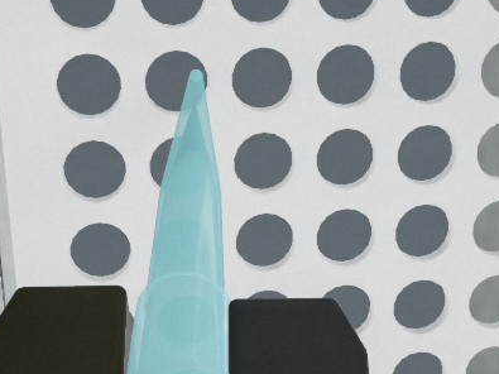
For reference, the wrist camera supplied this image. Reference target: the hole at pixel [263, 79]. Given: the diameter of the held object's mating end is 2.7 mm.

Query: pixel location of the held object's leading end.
(196, 75)
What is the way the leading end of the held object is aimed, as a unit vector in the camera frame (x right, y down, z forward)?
[-0.05, -0.55, 0.83]
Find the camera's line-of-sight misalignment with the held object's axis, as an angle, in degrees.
21.8
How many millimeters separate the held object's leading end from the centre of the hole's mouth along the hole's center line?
Unclear from nearly end-on: probably 0 to 5 mm. A side view would help.
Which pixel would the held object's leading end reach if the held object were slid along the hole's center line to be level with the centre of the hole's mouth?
(195, 75)
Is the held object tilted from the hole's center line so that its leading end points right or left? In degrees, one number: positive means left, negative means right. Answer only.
-6.9
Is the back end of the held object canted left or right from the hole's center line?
Left
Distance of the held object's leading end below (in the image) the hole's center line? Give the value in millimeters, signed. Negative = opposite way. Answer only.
-0.8
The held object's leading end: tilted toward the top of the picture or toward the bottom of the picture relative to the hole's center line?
Up
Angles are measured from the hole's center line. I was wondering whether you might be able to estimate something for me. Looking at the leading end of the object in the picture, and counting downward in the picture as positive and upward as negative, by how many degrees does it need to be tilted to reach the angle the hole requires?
+11.1°
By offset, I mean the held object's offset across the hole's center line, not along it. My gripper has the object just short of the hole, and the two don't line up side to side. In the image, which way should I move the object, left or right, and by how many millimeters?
Right, 8.3 mm
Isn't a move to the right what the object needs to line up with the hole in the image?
Yes
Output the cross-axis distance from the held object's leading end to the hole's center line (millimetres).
8.3
